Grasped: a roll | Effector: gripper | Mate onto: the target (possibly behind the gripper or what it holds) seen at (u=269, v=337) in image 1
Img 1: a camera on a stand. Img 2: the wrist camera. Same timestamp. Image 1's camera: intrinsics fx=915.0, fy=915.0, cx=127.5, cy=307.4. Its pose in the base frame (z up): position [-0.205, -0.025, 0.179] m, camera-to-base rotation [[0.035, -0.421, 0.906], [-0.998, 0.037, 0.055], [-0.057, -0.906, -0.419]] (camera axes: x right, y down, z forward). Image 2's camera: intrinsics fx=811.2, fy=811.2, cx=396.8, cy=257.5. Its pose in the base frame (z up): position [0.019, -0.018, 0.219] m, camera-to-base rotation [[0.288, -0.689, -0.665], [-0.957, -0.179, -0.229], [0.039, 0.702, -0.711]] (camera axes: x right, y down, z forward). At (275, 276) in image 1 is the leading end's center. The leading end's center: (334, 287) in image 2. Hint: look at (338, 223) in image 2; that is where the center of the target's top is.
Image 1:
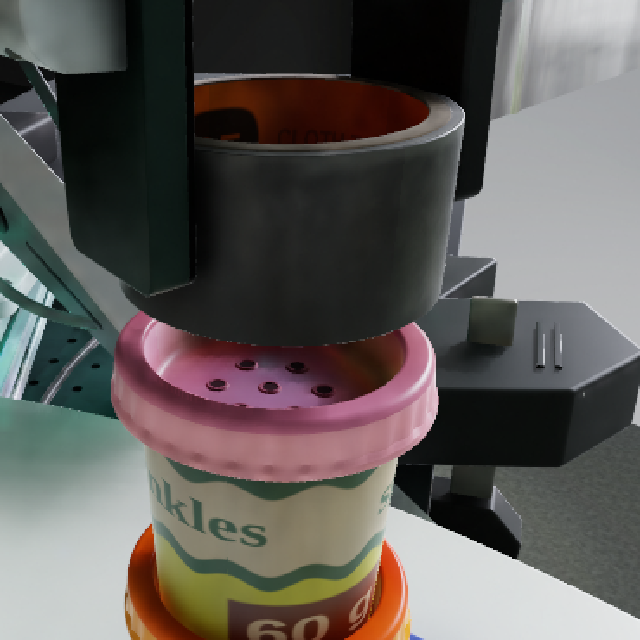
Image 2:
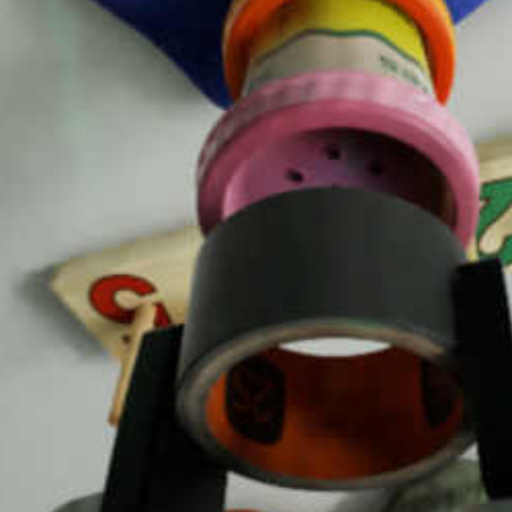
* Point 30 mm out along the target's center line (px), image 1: (270, 151)
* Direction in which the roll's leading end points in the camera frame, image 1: [0.04, 0.90, 0.44]
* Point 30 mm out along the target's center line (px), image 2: (335, 358)
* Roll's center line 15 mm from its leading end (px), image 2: (334, 359)
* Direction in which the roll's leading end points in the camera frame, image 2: [-0.05, -0.72, 0.69]
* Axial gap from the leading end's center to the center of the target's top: 12.0 mm
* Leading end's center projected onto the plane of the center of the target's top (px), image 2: (335, 238)
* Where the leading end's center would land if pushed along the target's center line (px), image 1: (274, 348)
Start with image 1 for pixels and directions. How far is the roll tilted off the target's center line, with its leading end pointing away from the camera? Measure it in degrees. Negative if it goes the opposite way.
1
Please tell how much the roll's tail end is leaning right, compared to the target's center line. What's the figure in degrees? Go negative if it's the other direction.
1
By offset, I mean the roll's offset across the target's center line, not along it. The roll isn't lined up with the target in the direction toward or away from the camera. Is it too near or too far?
Too near
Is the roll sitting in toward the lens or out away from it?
in
